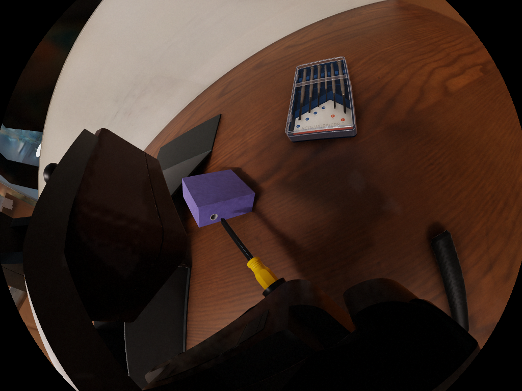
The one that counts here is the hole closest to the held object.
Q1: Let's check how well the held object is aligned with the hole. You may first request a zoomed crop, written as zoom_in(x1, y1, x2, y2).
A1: zoom_in(160, 160, 260, 260)
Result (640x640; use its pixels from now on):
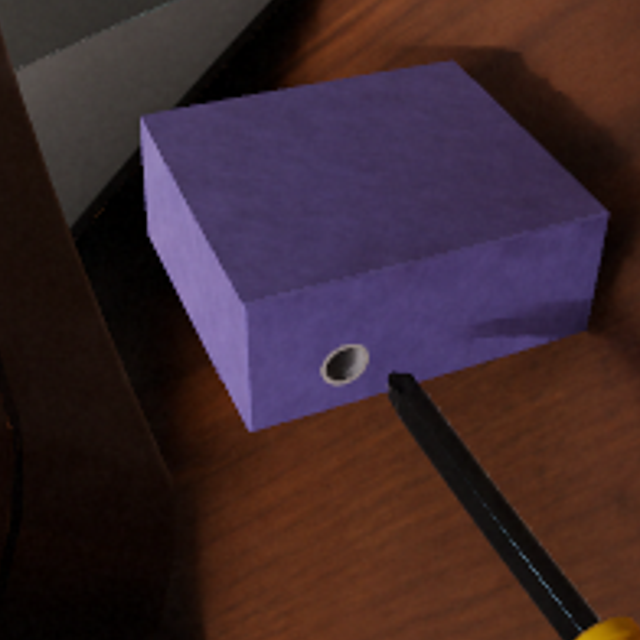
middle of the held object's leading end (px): (391, 375)
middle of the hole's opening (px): (345, 364)
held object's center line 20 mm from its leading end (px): (467, 479)
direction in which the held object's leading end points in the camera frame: [-0.59, -0.57, 0.58]
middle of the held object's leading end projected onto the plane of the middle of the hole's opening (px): (363, 334)
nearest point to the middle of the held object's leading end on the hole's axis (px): (372, 405)

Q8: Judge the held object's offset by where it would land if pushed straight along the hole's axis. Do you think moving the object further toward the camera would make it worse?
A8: Yes

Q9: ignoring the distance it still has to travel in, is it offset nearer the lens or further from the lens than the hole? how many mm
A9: nearer the lens, 3.0 mm

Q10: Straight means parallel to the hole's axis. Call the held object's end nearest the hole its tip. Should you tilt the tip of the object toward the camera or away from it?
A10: away

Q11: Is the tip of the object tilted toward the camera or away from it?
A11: toward
